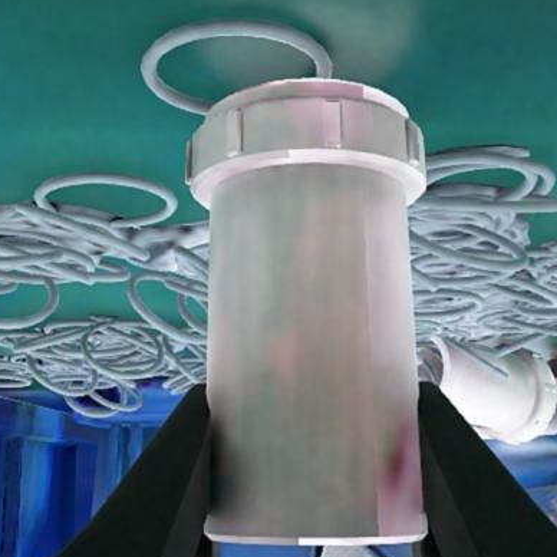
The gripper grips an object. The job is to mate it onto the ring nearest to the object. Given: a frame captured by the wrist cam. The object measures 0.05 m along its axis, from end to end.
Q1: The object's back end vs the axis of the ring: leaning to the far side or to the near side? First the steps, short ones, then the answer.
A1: If it were straight, the object would be seen about 65° from end-on
It's seen about 67° from end-on
Its back end leans 67 - 65 = 2° to the far side, so its leading end points to the near side
Final answer: far side
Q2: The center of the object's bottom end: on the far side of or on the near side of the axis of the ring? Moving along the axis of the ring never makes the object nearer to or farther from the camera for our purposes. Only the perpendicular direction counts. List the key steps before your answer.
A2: Leading end at (305, 119), ring at (236, 78)
Gap along the axis ≈ 3.3 mm
Pushed straight on, it lands at (305, 97)
Its miss has a component of 19.6 px to the far side
Scale that way ≈ 3.54 px/mm
Offset = 19.6 / 3.54 = 5.5 mm
Final answer: far side
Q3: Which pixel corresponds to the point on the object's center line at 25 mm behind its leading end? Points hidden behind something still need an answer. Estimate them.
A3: (310, 309)
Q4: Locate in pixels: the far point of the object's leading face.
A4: (302, 155)
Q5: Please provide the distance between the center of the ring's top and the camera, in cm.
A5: 11.2 cm
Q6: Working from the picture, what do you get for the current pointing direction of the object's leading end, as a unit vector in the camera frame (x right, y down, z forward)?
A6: [0.00, -0.94, 0.35]
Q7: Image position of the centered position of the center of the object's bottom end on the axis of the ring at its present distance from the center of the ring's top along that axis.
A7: (236, 101)
